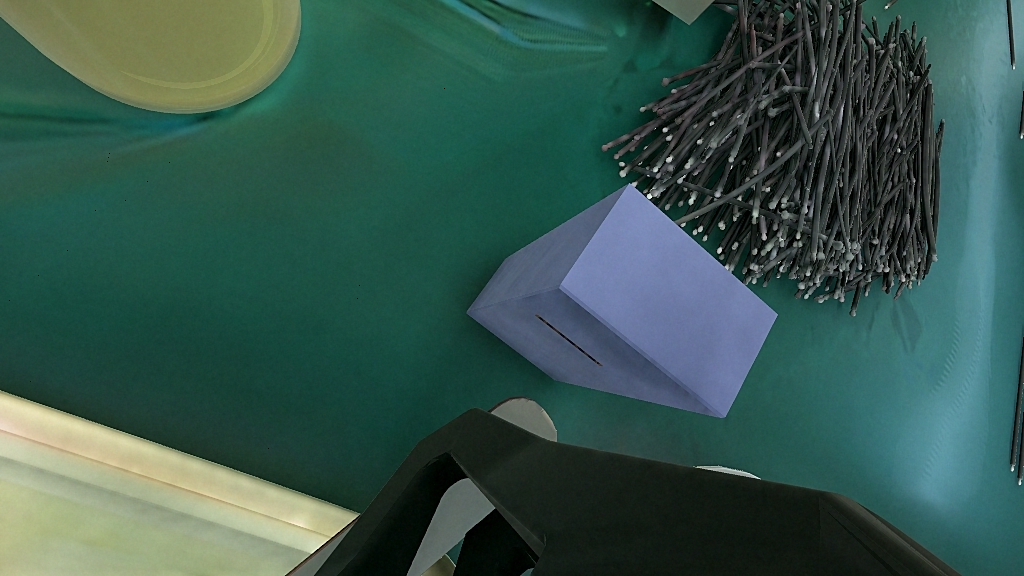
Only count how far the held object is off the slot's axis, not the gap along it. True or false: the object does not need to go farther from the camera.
False

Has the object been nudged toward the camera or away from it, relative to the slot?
Toward it

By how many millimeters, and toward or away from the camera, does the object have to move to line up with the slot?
6.6 mm away from the camera.

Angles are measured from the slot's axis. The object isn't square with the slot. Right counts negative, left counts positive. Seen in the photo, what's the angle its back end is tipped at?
17.3°

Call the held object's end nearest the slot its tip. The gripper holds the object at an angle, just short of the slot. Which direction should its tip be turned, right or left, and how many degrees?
Left, 17.3 degrees

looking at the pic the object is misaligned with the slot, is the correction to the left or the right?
to the left

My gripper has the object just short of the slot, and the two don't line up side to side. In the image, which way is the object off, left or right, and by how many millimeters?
Right, 4.5 mm
